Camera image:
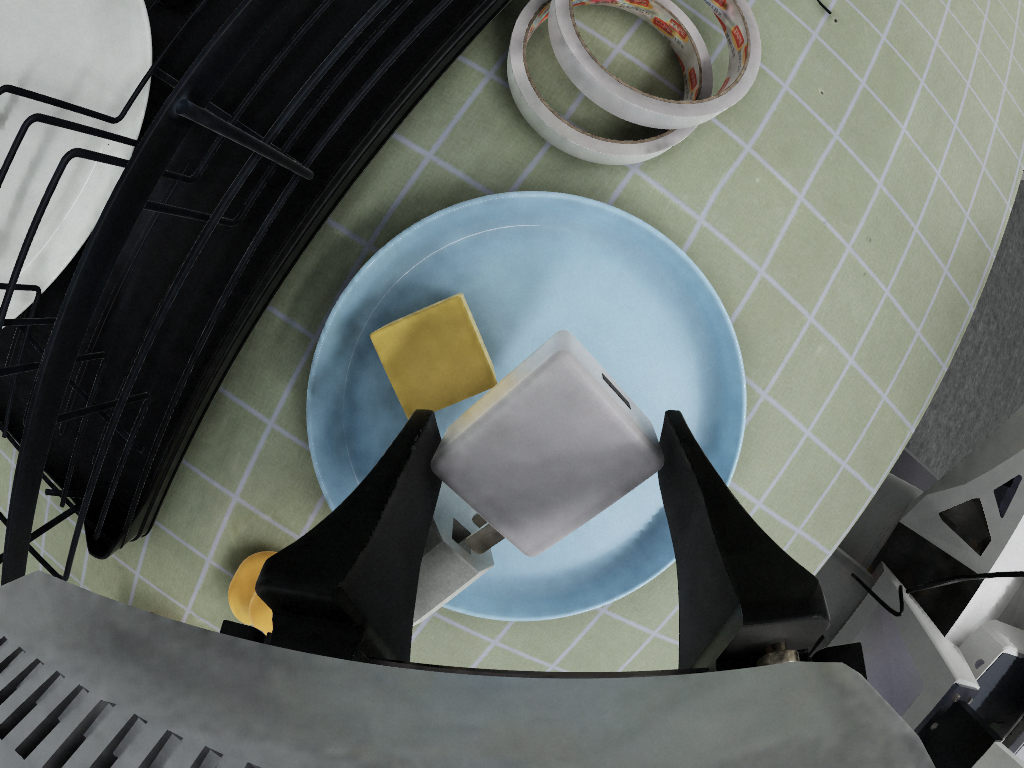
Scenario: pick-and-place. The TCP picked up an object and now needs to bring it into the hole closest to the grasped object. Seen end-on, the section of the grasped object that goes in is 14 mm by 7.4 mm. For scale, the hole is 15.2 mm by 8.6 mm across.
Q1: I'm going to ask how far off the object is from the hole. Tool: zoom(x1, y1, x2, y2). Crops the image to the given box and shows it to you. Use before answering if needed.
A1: zoom(400, 410, 590, 600)
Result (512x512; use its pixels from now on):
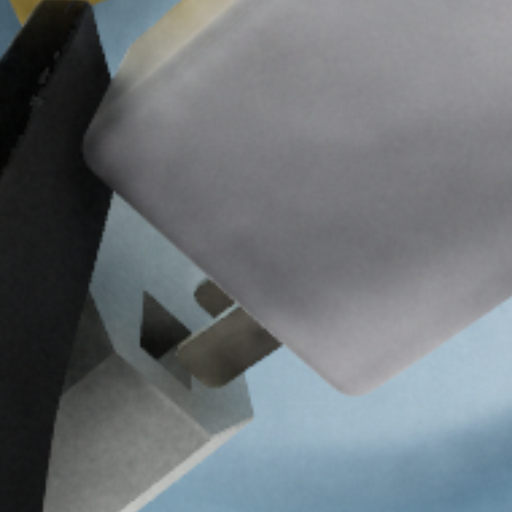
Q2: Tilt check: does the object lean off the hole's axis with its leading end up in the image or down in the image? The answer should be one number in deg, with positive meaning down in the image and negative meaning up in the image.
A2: -4
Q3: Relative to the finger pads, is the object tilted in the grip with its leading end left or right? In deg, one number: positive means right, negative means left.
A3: -48
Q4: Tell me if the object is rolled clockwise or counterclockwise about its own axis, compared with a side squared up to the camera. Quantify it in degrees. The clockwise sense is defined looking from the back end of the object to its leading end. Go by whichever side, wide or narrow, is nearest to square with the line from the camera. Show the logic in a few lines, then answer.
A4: Across its leading end, its midline runs from (180, 321) to (221, 358)
Square to the camera, that would run from (183, 316) to (218, 363)
So it's rolled about 23° counterclockwise
Answer: counterclockwise, 23°
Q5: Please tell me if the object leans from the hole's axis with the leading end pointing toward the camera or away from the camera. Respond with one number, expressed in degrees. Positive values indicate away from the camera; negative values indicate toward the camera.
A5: +13
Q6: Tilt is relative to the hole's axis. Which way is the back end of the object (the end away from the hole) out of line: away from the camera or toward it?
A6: Toward it
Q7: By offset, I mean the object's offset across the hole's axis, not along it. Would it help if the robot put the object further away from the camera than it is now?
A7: No
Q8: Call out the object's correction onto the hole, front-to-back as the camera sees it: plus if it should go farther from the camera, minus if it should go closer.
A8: -1.8 mm
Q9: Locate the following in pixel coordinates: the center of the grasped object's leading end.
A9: (200, 340)
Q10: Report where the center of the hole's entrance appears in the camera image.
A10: (166, 338)
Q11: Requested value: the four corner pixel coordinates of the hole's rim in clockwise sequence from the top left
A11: (144, 288), (191, 331), (191, 391), (139, 346)
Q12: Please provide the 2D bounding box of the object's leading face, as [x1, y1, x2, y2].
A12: [169, 289, 229, 393]
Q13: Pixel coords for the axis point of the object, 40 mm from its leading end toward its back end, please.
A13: (449, 158)
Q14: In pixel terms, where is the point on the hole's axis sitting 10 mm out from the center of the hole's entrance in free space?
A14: (225, 288)
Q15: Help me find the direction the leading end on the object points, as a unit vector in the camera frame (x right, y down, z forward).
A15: [-0.72, 0.62, 0.31]
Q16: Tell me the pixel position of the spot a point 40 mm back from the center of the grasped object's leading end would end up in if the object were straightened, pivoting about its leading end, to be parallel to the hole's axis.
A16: (446, 129)
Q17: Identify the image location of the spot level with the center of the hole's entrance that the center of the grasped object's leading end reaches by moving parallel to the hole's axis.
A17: (185, 352)
